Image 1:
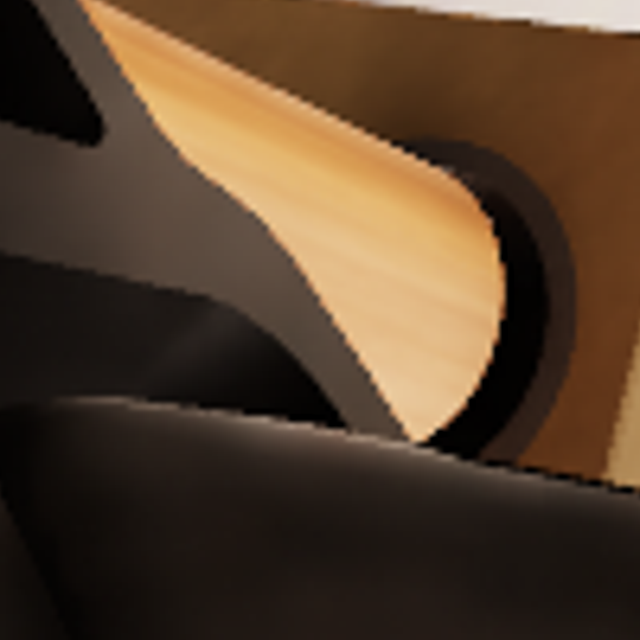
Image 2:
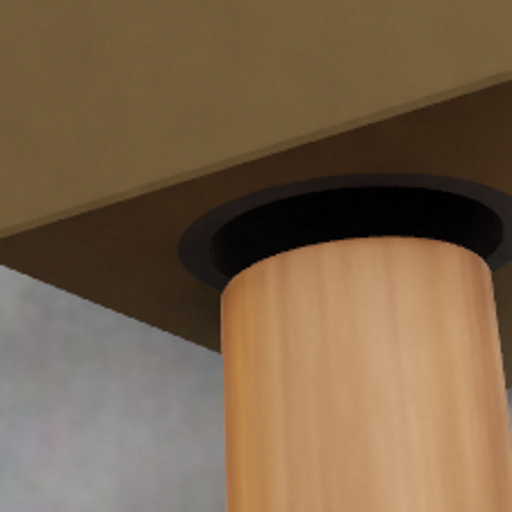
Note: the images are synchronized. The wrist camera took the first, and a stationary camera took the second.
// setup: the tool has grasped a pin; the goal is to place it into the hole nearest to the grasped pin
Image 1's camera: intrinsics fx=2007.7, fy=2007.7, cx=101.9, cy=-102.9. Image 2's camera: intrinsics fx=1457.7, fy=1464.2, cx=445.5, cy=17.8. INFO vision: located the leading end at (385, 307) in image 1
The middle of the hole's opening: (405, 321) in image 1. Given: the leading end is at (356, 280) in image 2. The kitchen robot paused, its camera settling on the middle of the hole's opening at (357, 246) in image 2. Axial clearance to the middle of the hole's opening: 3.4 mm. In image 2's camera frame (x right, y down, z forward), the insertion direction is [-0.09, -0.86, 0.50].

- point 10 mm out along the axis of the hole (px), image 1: (341, 294)
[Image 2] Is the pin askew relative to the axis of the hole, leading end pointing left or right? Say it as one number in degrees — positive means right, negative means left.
-1
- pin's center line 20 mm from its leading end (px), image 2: (374, 492)
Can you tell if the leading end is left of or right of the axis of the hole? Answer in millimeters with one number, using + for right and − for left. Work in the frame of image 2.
-0.3
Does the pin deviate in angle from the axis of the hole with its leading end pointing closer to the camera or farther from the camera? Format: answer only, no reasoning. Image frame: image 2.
closer
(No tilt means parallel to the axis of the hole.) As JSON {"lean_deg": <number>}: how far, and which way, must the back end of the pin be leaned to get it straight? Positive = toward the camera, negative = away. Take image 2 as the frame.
{"lean_deg": 2}
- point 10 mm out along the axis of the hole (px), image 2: (364, 345)
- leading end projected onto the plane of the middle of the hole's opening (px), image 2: (354, 247)
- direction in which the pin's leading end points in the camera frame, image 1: [0.69, 0.37, 0.62]
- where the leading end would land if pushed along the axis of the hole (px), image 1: (406, 316)
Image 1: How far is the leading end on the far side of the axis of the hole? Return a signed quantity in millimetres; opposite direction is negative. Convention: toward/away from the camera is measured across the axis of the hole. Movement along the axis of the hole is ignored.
0.1
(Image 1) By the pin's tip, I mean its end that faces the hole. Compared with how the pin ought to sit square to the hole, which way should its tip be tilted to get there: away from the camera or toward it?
Away from the camera
